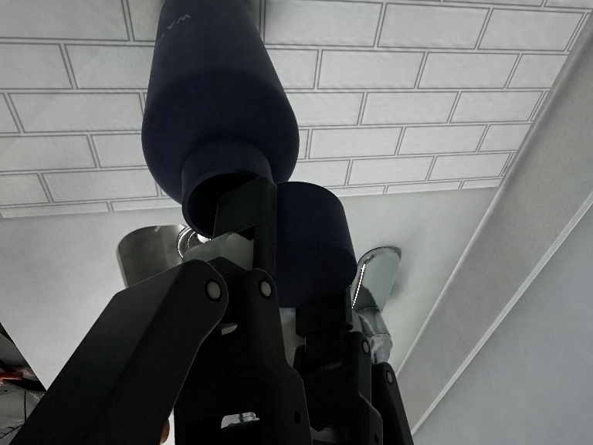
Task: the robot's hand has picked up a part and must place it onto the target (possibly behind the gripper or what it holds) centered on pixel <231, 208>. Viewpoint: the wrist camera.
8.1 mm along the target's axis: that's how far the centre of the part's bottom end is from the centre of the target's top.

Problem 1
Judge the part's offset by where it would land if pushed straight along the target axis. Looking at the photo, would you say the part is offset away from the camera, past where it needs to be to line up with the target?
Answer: Yes
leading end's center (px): (289, 220)
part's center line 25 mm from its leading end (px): (296, 276)
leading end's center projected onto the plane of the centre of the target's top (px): (285, 207)

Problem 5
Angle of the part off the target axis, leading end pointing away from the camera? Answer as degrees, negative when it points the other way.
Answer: -7
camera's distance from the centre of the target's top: 15.2 cm
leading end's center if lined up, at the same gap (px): (233, 222)
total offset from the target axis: 21.4 mm
